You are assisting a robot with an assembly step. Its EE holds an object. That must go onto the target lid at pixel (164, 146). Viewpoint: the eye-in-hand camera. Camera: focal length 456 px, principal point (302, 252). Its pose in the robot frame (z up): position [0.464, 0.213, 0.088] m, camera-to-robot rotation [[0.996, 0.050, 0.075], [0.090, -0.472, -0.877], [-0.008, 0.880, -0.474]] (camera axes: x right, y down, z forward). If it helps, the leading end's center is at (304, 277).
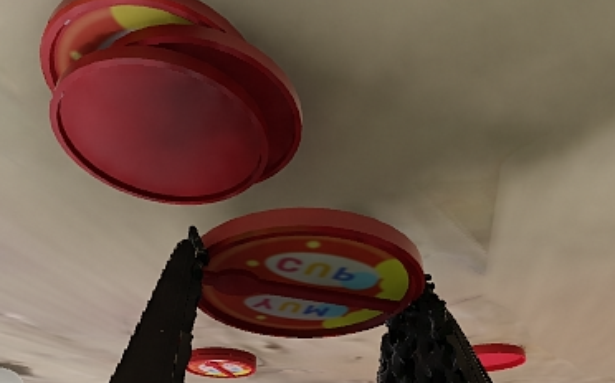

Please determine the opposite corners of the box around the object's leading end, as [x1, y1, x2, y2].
[186, 207, 423, 323]
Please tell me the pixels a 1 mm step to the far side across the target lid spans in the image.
2.8
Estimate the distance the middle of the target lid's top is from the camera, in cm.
11.7 cm
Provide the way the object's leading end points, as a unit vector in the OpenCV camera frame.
[0.00, -0.85, 0.53]
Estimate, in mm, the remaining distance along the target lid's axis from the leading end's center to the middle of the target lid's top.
32 mm
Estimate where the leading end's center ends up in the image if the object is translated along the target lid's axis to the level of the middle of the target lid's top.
(305, 160)
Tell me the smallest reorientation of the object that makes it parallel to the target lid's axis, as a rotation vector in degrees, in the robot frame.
[3, 0, 0]
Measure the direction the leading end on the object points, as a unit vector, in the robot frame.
[0.00, -0.06, -1.00]
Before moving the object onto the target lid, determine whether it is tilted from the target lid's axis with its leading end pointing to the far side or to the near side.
Far side
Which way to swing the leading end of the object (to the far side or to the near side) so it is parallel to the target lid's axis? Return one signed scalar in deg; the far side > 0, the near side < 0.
-3
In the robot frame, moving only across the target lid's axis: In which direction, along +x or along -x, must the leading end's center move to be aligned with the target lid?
-x
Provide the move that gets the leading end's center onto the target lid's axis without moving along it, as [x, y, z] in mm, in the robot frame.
[-34.2, 1.7, 0.0]
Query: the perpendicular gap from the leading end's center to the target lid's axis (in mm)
34 mm
